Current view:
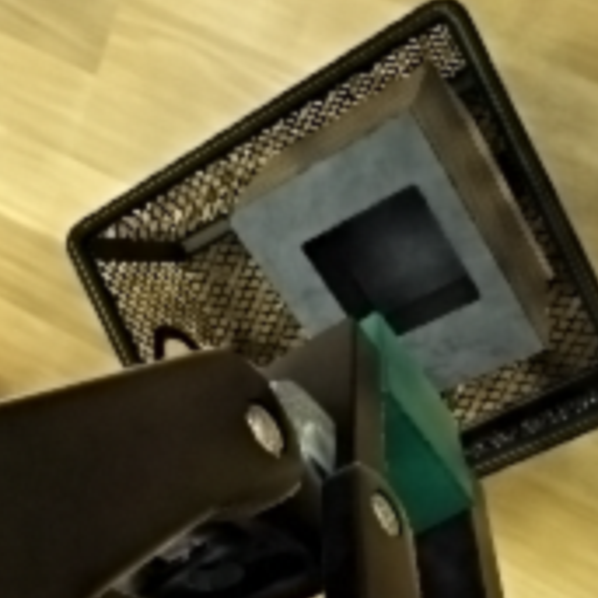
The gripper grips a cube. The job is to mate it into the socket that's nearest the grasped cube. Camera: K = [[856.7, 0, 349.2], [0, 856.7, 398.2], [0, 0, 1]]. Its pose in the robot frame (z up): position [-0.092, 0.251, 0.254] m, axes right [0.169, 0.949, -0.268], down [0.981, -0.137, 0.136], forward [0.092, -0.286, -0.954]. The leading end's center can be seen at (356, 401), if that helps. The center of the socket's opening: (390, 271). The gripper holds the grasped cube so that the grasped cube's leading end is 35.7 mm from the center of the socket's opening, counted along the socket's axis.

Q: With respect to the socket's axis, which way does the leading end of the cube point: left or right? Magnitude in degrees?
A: 11° left

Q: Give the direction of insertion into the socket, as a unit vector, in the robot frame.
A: [-0.44, 0.01, -0.90]

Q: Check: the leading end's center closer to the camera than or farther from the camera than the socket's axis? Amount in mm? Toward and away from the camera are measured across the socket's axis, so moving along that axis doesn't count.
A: 7.6 mm farther

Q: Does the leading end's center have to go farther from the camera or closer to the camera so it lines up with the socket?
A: Closer

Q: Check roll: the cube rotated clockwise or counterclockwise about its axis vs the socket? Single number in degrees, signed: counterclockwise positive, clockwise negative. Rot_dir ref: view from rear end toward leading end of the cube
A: 1

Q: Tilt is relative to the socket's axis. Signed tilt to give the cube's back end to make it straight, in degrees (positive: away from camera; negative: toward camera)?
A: +6°

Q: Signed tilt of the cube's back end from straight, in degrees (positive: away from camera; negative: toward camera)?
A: -6°

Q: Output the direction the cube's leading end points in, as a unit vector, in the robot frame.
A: [-0.44, -0.20, -0.88]

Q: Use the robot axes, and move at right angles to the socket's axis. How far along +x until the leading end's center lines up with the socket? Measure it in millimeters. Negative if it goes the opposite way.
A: -6.4

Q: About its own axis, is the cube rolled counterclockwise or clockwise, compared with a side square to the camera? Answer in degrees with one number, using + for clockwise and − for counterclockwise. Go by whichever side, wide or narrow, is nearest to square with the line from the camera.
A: -30

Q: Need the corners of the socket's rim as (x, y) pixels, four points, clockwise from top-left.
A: (299, 245), (415, 182), (483, 298), (369, 350)

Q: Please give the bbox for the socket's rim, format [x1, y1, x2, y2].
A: [299, 182, 483, 350]

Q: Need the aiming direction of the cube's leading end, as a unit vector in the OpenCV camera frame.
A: [-0.03, -0.52, 0.85]

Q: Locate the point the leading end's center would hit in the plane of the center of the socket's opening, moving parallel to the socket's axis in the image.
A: (385, 304)

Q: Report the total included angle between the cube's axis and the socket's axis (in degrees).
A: 12
